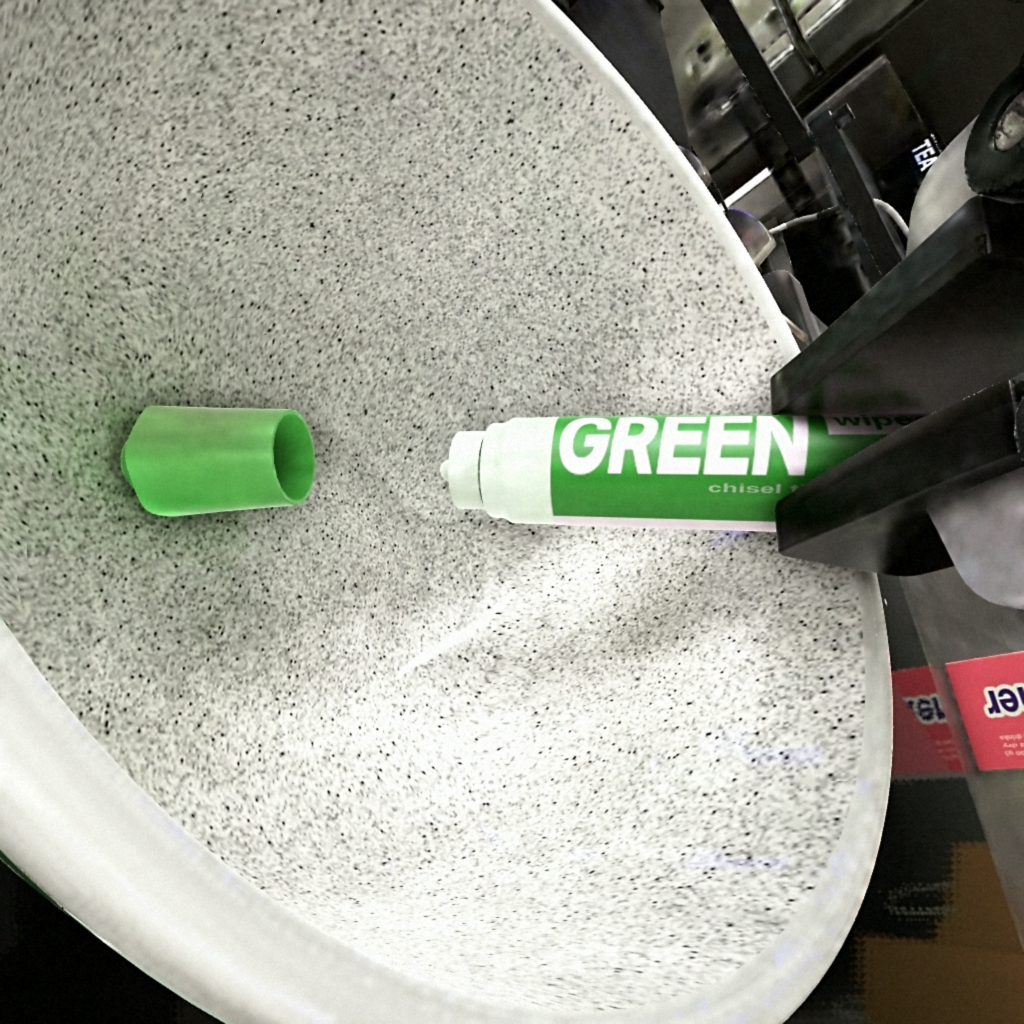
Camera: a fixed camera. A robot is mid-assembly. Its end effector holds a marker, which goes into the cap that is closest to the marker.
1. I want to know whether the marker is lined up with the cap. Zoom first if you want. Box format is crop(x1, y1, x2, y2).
crop(130, 260, 710, 840)
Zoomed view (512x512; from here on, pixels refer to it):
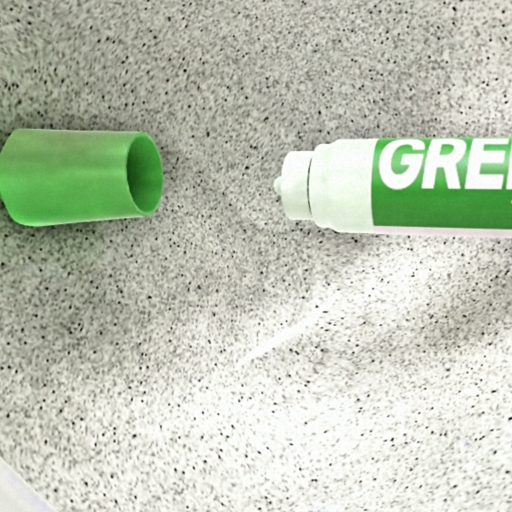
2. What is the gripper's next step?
Tilt the marker's back end 2° toward the top of the picture and 8° further from the camera, pivoting on its leading end. Shift the marker 3 mm toward the top of the picture and 8 mm nearer to the camera. Then push it straight in.
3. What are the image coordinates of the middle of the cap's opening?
(145, 174)
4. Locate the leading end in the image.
(274, 185)
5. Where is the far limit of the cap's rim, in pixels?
(162, 174)
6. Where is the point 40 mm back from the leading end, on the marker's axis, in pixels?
(483, 187)
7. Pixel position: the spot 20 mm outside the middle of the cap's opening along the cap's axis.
(249, 170)
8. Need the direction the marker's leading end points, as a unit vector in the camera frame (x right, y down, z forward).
[-0.97, -0.03, 0.23]
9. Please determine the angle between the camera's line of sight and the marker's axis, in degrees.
70°
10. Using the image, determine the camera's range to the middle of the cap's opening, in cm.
10.8 cm
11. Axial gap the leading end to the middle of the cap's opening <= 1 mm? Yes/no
no
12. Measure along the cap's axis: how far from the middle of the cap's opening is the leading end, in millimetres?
23 mm
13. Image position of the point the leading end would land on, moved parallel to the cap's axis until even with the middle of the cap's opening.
(164, 189)
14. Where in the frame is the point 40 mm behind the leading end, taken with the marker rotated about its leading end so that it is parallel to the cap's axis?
(480, 178)
